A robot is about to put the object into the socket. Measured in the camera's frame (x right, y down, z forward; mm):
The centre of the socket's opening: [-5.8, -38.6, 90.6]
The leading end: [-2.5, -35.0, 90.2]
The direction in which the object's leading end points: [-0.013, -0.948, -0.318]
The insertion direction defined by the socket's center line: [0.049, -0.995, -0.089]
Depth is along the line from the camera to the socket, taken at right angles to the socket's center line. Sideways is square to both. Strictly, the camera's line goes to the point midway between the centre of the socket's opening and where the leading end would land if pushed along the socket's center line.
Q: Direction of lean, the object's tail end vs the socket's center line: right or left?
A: right

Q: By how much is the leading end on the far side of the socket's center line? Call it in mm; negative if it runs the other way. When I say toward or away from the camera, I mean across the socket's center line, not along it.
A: -0.9

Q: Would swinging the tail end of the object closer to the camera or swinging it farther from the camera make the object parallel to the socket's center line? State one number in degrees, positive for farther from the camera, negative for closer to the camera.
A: -13

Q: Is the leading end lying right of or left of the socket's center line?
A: right
